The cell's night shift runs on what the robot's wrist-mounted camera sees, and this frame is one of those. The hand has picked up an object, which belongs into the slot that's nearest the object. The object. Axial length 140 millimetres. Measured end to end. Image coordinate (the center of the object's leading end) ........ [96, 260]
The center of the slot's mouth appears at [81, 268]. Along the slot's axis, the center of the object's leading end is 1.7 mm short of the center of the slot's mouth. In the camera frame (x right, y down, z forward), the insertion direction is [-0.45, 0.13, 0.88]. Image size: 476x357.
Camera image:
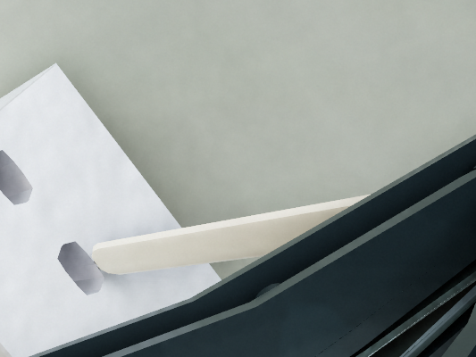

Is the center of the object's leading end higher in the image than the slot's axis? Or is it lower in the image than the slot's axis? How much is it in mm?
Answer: higher, 0.7 mm
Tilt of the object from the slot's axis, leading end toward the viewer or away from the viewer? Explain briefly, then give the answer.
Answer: If it were straight, the object would be seen about 28° from end-on
It's seen about 39° from end-on
Its tail end leans 39 - 28 = 11° away from the viewer, so its leading end points toward the viewer
So: toward
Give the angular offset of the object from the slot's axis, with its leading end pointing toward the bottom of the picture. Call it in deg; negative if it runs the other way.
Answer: 0
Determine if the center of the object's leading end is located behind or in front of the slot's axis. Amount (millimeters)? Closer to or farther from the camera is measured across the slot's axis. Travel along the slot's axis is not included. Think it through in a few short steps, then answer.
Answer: Leading end at [96, 260], slot at [81, 268]
Gap along the axis ≈ 1.7 mm
Pushed straight in, it lands at [91, 261]
Its miss has a component of 11.0 px away from the viewer
Scale that way ≈ 5.96 px/mm
Offset = 11.0 / 5.96 = 1.8 mm
So: behind, 1.8 mm
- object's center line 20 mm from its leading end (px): [190, 246]
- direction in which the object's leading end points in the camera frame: [-0.61, 0.15, 0.77]
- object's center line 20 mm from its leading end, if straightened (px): [167, 250]
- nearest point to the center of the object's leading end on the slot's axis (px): [86, 267]
